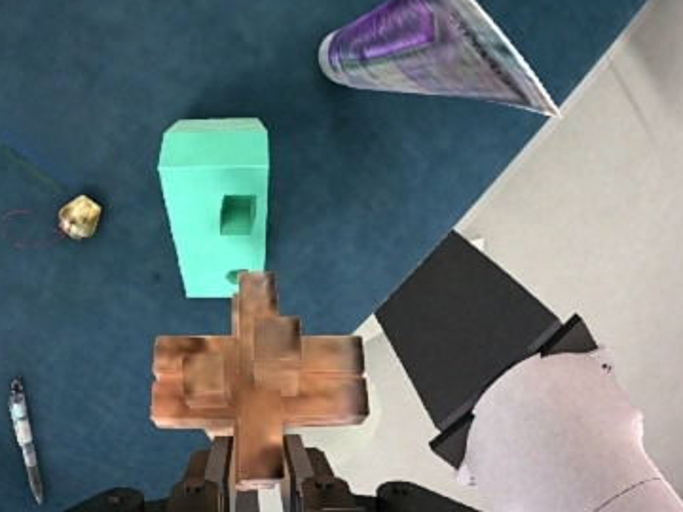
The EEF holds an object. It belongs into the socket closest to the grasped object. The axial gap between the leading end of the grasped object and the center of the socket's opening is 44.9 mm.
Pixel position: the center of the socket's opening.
[237, 216]

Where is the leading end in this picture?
[253, 290]

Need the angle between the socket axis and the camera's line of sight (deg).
50.5

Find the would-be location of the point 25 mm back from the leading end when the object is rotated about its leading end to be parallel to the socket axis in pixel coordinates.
[253, 351]

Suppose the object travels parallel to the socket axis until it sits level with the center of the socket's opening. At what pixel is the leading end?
[252, 201]

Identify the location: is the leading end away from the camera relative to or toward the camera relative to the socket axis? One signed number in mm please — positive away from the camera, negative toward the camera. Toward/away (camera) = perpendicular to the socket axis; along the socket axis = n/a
-10

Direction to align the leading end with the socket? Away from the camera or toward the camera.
Away

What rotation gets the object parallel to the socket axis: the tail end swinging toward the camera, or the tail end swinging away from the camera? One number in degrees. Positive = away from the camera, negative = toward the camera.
0.5

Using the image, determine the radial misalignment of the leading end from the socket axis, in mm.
12
